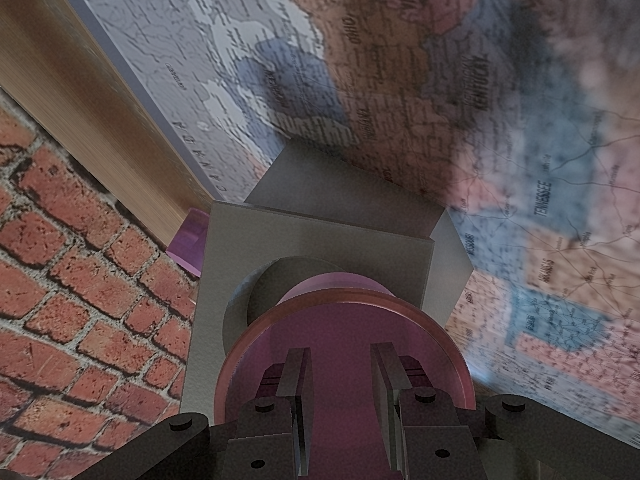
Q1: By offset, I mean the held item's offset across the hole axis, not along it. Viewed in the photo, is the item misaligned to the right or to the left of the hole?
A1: Right

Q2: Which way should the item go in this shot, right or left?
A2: It should go left.

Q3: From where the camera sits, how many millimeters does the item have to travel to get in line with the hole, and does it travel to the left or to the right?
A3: 16.9 mm, to the left

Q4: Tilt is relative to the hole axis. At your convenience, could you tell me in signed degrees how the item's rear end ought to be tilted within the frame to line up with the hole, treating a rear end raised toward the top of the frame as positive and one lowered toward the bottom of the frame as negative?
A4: +7°

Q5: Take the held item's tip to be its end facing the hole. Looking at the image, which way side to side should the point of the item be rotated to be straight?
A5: Right

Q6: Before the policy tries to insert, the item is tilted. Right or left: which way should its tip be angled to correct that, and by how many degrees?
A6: Right, 9 degrees
